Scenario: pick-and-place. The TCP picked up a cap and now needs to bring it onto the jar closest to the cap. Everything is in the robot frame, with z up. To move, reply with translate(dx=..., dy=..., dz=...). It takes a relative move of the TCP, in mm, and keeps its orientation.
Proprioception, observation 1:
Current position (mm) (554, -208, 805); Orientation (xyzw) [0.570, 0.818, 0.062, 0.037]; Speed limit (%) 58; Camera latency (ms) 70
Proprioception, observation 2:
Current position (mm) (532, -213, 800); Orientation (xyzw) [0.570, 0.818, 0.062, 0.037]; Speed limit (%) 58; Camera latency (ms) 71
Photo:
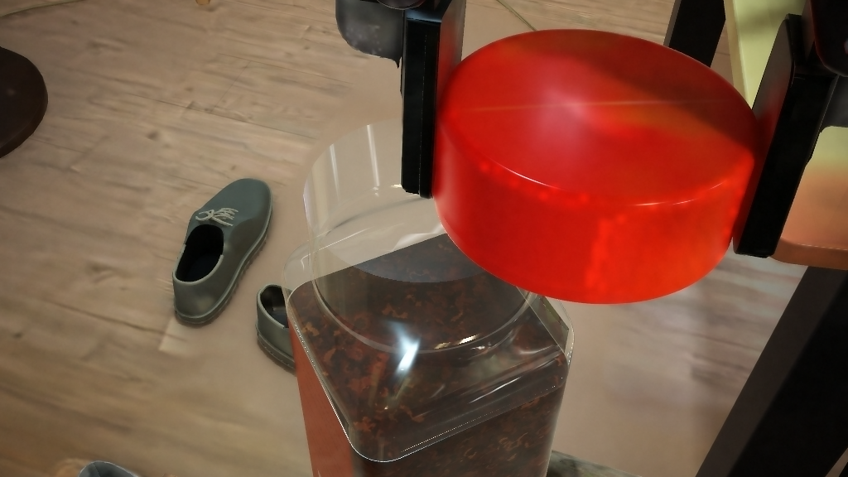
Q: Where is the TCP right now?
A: (532, -213, 800)
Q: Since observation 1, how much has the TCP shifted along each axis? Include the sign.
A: (-22, -5, -5)
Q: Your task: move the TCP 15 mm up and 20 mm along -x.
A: translate(dx=-20, dy=0, dz=15)
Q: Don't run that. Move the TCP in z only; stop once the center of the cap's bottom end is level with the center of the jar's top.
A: translate(dx=0, dy=0, dz=-12)
